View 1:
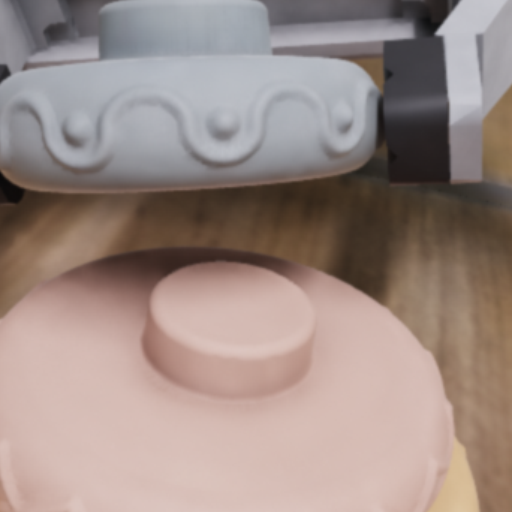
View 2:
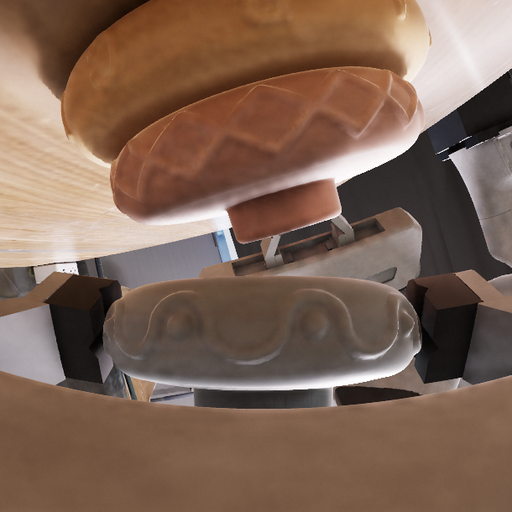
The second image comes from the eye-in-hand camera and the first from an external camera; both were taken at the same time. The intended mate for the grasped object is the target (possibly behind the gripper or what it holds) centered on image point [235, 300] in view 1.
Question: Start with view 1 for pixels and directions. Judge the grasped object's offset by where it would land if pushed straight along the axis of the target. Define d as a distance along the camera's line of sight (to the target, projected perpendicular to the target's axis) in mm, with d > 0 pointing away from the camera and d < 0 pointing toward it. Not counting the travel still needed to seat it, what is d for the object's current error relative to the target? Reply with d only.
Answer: 14.1
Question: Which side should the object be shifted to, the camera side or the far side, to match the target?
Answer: The camera side, 14.1 mm.
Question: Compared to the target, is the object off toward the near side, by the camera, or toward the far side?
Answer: Toward the far side, 14.1 mm.
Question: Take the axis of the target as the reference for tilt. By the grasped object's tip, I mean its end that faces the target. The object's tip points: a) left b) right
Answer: b
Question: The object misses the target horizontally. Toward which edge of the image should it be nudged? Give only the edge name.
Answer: right
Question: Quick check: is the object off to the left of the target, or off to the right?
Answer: It's off to the left.
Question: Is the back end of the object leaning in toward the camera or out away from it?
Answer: away
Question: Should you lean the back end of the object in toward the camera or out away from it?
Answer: toward
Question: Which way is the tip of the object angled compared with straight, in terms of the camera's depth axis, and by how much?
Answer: Toward the camera, 21°
